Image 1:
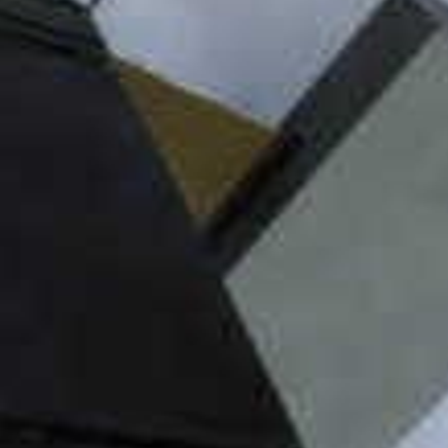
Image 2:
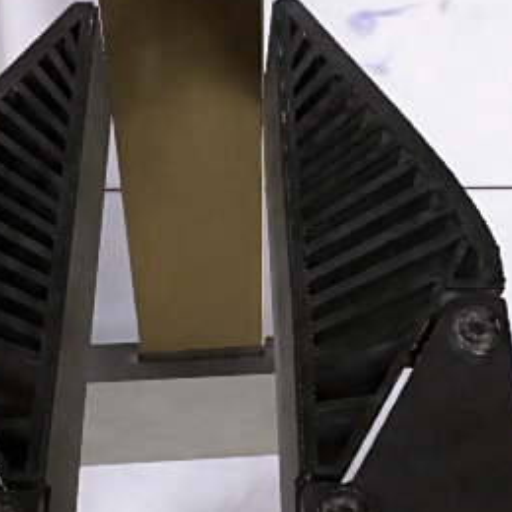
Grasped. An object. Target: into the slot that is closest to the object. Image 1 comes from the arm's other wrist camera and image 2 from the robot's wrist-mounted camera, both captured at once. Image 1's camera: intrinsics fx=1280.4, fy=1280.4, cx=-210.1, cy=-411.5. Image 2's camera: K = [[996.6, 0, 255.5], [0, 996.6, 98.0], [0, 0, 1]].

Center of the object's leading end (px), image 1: (224, 197)
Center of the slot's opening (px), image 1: (240, 206)
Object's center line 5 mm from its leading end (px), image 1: (188, 180)
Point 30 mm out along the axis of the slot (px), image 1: (43, 138)
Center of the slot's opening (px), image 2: (201, 354)
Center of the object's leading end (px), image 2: (202, 347)
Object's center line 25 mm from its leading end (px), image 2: (197, 255)
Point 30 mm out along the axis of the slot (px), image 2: (204, 277)
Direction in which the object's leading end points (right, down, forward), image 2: [0.01, 0.80, 0.60]
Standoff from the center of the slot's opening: 3 mm
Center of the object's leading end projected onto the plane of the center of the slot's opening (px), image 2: (202, 353)
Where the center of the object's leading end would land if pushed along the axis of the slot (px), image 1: (240, 202)
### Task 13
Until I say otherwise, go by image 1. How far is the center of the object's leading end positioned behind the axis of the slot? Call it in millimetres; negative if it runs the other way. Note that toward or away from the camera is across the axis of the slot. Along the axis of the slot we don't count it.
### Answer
0
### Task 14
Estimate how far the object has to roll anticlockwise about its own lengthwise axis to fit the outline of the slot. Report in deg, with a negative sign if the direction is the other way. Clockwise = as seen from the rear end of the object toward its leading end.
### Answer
1
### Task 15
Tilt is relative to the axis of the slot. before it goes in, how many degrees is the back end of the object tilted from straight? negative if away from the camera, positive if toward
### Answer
-12°
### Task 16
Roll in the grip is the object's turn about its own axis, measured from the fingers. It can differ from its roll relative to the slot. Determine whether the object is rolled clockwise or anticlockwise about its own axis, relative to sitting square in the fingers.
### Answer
Anticlockwise
